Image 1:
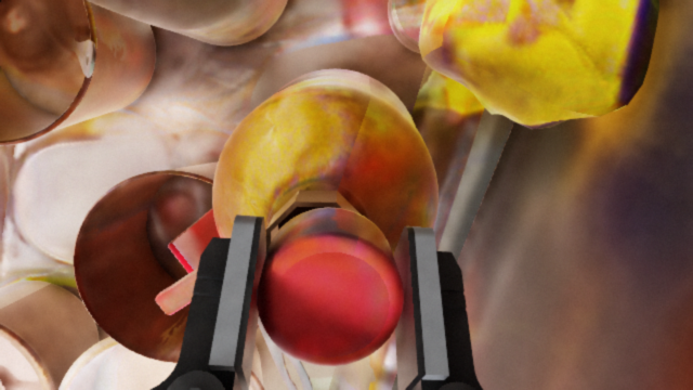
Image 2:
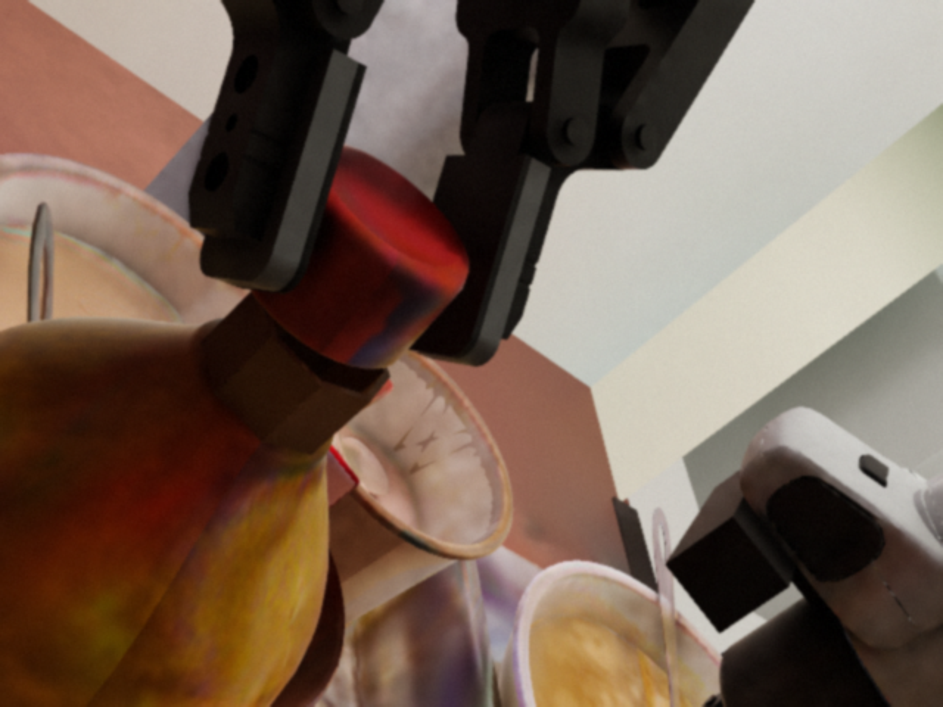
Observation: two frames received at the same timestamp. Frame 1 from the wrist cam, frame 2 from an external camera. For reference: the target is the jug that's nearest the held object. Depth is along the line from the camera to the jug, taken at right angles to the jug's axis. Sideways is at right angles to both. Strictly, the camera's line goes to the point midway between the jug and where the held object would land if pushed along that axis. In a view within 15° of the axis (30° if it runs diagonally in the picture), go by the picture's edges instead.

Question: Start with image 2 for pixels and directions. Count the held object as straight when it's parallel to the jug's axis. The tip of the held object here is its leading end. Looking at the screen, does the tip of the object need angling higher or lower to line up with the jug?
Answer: Higher
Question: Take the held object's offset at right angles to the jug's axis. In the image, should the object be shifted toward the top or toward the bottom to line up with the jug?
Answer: Toward the bottom
